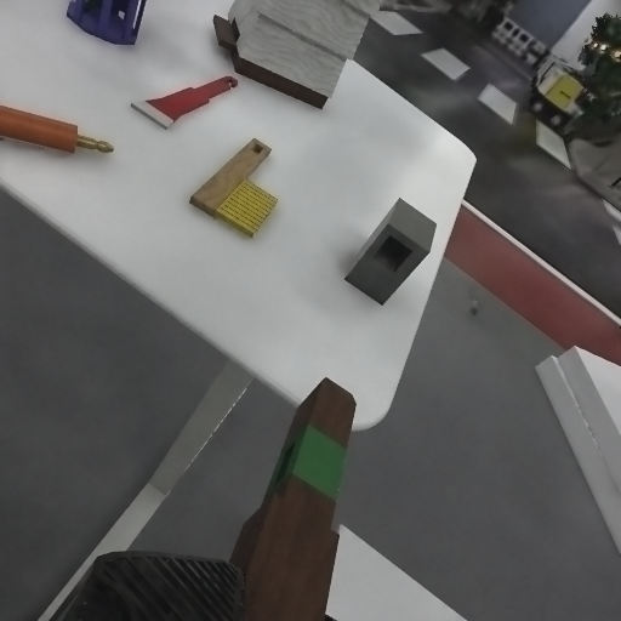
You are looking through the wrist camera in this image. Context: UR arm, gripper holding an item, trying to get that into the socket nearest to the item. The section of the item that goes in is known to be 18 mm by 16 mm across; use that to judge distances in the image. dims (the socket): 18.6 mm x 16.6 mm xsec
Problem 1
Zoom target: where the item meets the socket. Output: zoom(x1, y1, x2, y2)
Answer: zoom(210, 140, 580, 510)
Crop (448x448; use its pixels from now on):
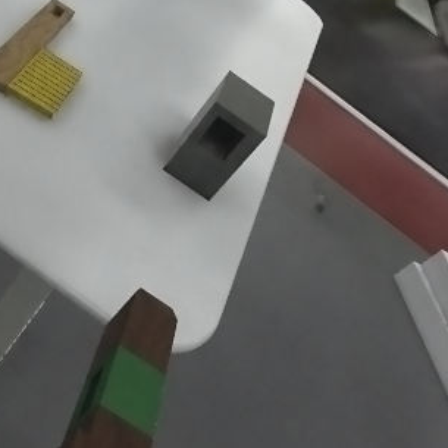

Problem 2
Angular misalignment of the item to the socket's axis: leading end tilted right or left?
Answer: left

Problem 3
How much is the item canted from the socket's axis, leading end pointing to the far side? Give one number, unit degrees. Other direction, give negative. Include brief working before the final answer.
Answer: Leading end at [144, 311]
30 mm back along its center line: [125, 378]
If it were straight, that would be at [115, 383]
The difference has a component of 8.0 px to the near side
At about 2.21 px/mm, that's 8.0 / 2.21 = 3.6 mm
Its back end leans asin(3.6 / 30) = 7° that way, so its leading end points to the far side
So: +7

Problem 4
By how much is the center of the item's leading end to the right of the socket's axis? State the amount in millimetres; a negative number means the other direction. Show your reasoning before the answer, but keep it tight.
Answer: Leading end at [144, 311], socket at [220, 139]
Gap along the axis ≈ 128.4 mm
Pushed straight in, it lands at [215, 136]
Its miss has a component of 6.1 px left
Scale that way ≈ 2.02 px/mm
Offset = 6.1 / 2.02 = 3.0 mm
So: -3.0

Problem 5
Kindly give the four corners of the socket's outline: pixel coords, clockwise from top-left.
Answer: [218, 115], [245, 135], [223, 161], [196, 142]

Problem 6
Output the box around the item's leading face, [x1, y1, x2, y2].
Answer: [115, 285, 174, 335]

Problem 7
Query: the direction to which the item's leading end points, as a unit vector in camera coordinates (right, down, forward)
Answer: [0.21, -0.47, 0.86]
